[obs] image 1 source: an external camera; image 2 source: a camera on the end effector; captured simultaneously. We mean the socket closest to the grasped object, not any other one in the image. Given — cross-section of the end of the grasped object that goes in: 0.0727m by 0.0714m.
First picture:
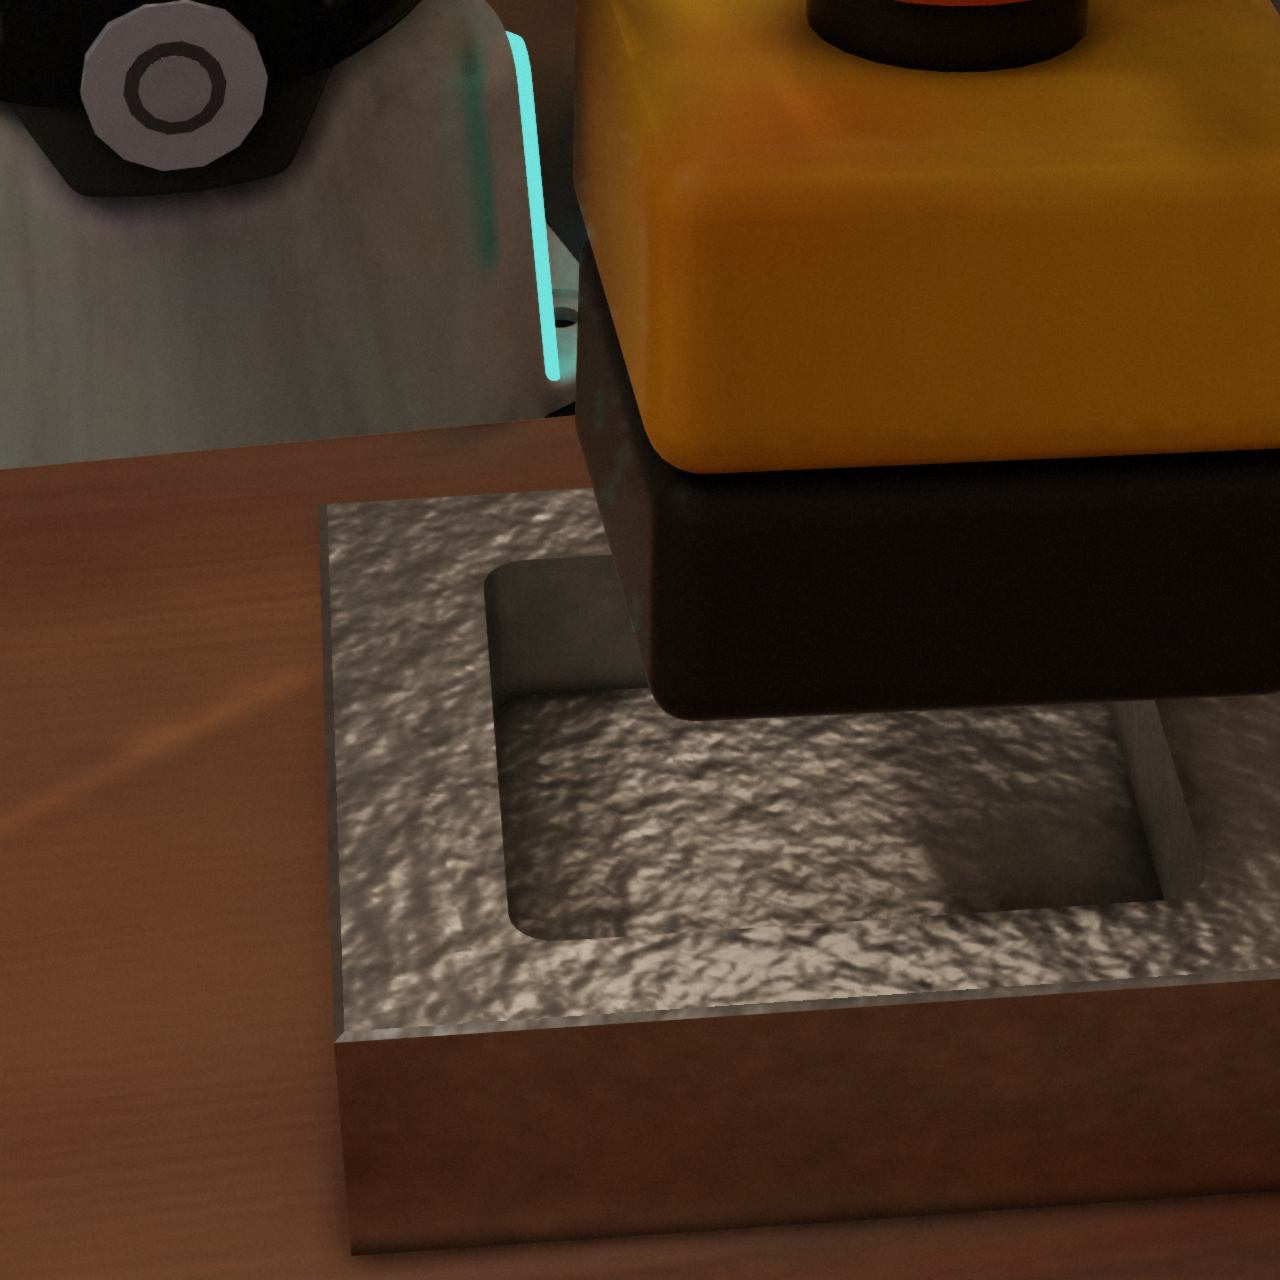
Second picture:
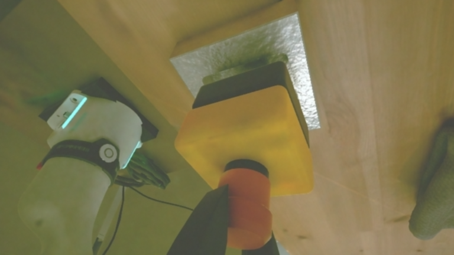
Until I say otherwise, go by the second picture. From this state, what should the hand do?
Tilt the grasped object's tail end 6° right, pivoting on its leading end. Roll it 4° clockwise, as seen from its tail end. Move the grasped object 11.3 mm away from the camera. Then guide it straight in.
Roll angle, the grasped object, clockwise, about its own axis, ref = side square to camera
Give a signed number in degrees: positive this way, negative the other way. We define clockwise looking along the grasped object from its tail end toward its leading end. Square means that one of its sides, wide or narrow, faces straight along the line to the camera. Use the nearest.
-29
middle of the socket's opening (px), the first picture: (825, 720)
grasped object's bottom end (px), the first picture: (921, 561)
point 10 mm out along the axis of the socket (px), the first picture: (825, 649)
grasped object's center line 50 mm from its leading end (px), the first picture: (952, 154)
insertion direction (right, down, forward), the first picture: [0.02, 0.83, 0.56]
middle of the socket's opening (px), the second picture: (254, 99)
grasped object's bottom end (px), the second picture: (255, 107)
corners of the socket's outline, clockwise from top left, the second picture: (200, 78), (286, 50), (303, 118), (232, 133)
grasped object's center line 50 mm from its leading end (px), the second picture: (248, 152)
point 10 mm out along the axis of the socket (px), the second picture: (254, 106)
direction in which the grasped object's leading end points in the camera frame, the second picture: [0.19, -0.69, 0.69]
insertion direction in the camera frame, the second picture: [0.09, -0.72, 0.69]
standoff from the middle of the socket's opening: 24.2 mm
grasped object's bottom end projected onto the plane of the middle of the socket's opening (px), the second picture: (255, 89)
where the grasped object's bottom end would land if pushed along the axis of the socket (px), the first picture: (918, 735)
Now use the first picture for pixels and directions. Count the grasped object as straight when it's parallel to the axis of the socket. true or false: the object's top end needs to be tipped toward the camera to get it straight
true
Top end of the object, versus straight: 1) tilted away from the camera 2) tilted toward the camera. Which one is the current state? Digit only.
1
